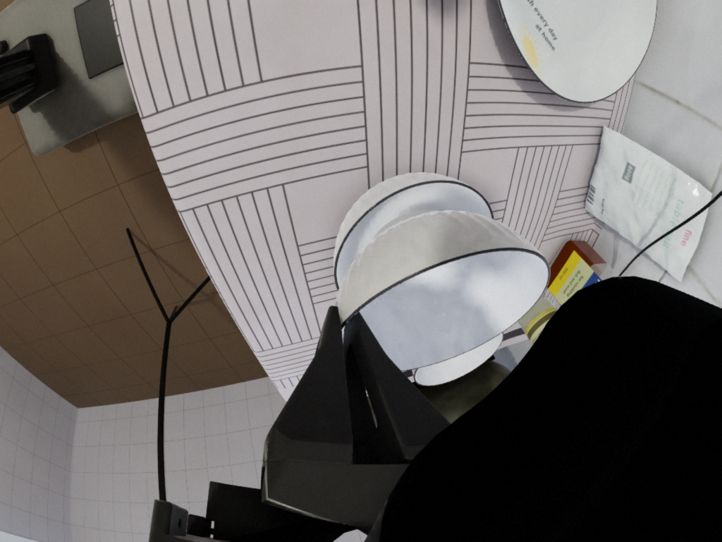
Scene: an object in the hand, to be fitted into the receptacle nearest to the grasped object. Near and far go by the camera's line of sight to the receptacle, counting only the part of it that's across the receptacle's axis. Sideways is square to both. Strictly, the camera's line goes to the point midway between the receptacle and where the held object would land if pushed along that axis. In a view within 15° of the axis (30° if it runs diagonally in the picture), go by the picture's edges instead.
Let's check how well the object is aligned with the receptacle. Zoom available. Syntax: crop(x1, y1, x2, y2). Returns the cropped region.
crop(200, 100, 570, 470)
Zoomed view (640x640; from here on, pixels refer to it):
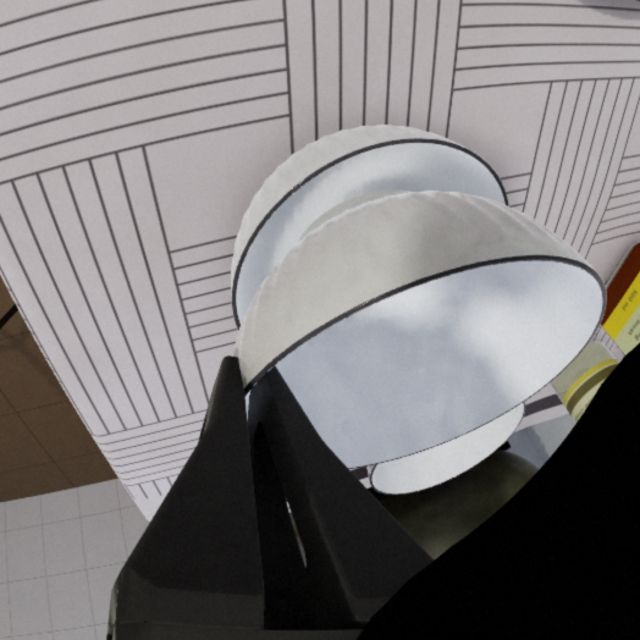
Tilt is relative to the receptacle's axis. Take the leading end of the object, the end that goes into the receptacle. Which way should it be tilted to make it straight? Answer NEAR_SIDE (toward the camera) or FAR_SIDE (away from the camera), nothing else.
FAR_SIDE
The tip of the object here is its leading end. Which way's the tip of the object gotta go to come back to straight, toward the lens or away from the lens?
Away
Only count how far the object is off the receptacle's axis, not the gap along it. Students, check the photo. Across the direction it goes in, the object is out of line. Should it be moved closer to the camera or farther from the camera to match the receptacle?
Farther
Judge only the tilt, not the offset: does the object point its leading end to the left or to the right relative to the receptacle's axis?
right
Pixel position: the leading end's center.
[369, 249]
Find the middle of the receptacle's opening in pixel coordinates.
[382, 275]
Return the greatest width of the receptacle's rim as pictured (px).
294
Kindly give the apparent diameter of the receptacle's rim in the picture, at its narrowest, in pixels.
197
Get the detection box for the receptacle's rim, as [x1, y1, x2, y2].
[236, 142, 506, 373]
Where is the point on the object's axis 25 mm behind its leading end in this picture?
[394, 308]
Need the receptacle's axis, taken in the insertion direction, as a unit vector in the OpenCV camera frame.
[-0.28, -0.67, 0.69]
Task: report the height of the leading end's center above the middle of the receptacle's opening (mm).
7.7
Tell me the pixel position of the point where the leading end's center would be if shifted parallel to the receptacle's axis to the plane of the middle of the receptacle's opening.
[360, 235]
